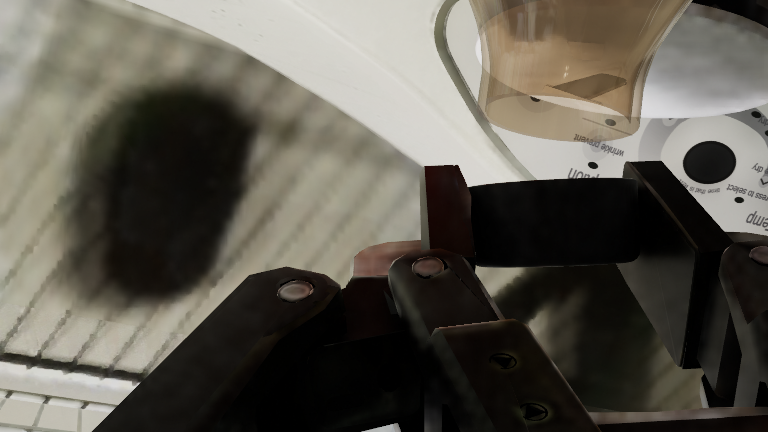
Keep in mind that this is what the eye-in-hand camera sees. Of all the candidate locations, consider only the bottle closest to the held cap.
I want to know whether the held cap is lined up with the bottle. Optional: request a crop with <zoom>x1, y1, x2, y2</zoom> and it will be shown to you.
<zoom>420, 50, 730, 360</zoom>
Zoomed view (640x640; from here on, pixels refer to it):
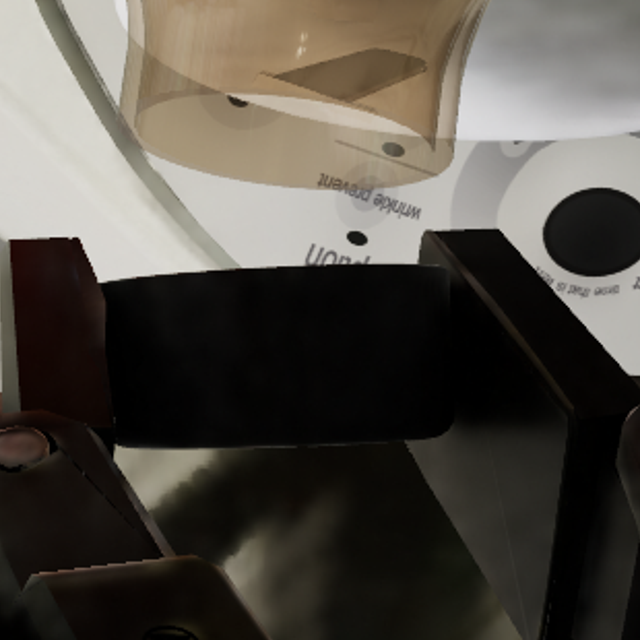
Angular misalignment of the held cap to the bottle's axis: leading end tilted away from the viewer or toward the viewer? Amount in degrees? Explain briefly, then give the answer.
If it were straight, the held cap would be seen about 78° from end-on
It's seen about 87° from end-on
Its tail end leans 87 - 78 = 9° away from the viewer, so its leading end points toward the viewer
Answer: 9° toward
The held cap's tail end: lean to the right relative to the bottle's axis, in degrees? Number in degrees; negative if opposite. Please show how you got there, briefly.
Leading end at (266, 276)
10 mm back along its center line: (271, 394)
If it were straight, that would be at (249, 391)
The difference has a component of 22.9 px to the right
At about 12.01 px/mm, that's 22.9 / 12.01 = 1.9 mm
Its tail end leans asin(1.9 / 10) = 11° that way, so its leading end points to the left
Answer: +11
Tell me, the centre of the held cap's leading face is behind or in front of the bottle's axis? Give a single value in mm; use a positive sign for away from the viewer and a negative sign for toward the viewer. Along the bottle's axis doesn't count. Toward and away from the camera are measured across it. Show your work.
Leading end at (266, 276), bottle at (282, 144)
Gap along the axis ≈ 7.6 mm
Pushed straight on, it lands at (279, 191)
Its miss has a component of 46.8 px away from the viewer
Scale that way ≈ 3.33 px/mm
Offset = 46.8 / 3.33 = 14.1 mm
Answer: +14.1
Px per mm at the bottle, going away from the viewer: 3.6
